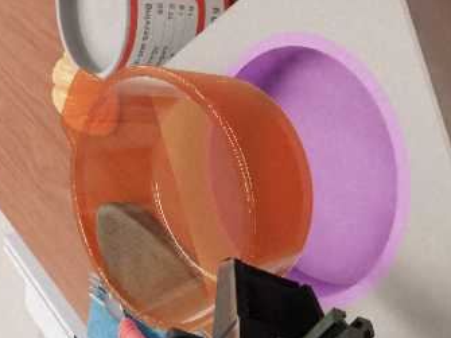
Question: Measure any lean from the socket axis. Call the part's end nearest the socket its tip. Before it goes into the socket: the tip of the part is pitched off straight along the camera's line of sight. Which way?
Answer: Away from the lens

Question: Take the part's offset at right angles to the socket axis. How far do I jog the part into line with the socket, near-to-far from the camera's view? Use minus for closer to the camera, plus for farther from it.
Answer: -28.1 mm

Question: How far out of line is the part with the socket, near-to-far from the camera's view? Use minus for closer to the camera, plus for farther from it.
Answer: +28.1 mm

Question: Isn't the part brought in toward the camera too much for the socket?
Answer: No
